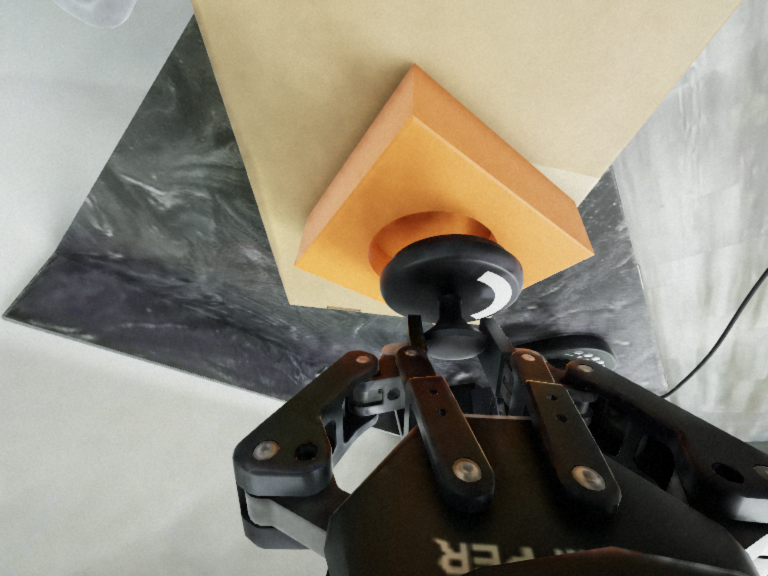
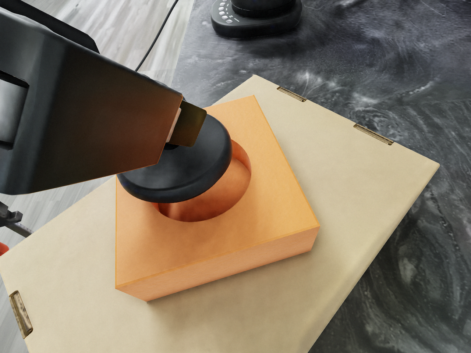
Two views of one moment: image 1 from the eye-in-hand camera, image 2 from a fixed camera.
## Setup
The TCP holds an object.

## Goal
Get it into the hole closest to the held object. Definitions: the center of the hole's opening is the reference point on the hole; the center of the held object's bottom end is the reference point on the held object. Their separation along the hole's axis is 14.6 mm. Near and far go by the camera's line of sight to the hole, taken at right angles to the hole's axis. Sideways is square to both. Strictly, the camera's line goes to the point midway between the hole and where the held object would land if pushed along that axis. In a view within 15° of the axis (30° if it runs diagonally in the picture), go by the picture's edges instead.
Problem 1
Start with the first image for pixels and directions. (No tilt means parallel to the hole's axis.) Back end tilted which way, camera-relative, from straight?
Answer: Away from the camera.
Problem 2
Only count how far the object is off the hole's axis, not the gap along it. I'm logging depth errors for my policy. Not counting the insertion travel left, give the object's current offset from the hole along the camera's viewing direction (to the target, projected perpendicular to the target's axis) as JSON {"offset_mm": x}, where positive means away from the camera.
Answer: {"offset_mm": -5.1}
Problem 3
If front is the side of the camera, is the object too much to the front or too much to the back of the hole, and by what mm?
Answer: Too much to the front, 5.1 mm.
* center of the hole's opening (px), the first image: x=431, y=259
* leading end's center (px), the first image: x=447, y=272
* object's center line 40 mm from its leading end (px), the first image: x=452, y=340
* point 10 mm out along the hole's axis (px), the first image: x=431, y=272
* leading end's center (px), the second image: x=178, y=160
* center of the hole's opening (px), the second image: x=198, y=172
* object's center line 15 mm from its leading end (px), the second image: x=171, y=145
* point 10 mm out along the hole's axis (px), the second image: x=194, y=164
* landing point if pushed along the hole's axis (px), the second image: x=184, y=173
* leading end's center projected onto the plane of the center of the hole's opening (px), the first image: x=446, y=252
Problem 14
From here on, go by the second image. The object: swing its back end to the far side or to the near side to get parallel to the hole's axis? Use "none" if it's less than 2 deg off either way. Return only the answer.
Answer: near side
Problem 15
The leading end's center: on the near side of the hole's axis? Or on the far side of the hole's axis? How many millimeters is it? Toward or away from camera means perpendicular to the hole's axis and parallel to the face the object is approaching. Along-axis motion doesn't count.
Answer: far side, 4.6 mm
